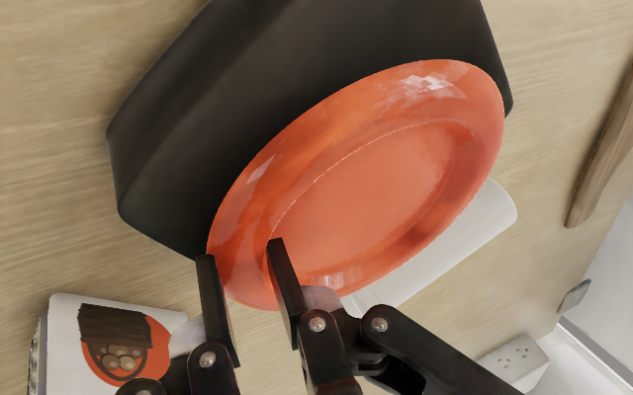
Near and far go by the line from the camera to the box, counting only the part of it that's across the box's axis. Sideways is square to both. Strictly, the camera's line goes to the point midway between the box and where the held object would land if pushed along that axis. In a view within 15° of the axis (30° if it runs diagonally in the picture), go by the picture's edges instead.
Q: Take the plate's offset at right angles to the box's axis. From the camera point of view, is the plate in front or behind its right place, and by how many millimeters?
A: Behind, 11.6 mm

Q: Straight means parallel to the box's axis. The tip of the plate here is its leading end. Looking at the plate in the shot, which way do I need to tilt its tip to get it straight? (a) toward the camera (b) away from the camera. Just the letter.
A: b

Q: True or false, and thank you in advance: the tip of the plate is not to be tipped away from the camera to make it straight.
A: False

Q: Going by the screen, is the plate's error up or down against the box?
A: The error is down on the screen.

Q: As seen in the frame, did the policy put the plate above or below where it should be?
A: Below

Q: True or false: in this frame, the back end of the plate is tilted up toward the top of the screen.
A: False

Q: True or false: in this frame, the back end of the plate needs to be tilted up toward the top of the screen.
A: True

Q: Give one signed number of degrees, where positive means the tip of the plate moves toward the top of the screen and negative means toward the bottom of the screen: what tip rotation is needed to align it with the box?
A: -7
